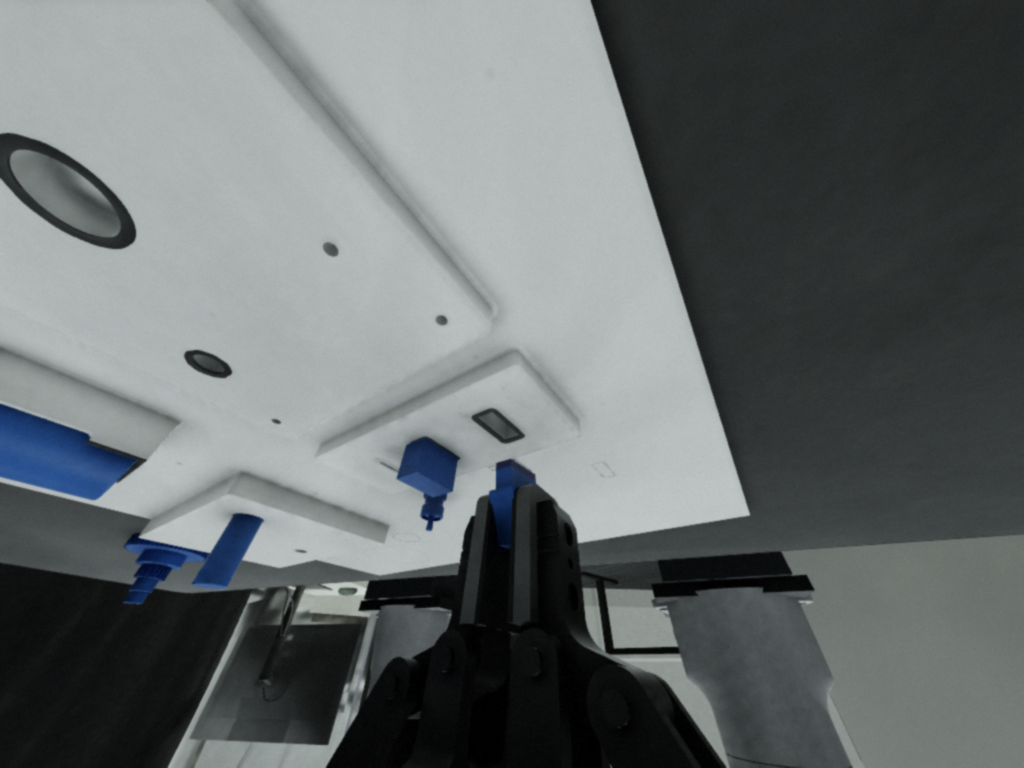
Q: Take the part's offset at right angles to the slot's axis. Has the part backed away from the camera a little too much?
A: Yes
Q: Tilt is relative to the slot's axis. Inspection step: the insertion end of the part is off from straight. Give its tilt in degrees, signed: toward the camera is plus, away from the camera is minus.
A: 5°
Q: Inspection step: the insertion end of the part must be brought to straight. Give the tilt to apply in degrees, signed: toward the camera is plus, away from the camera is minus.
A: -5°
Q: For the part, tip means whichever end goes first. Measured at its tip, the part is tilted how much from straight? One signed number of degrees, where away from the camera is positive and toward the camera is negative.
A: -5°
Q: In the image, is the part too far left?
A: No
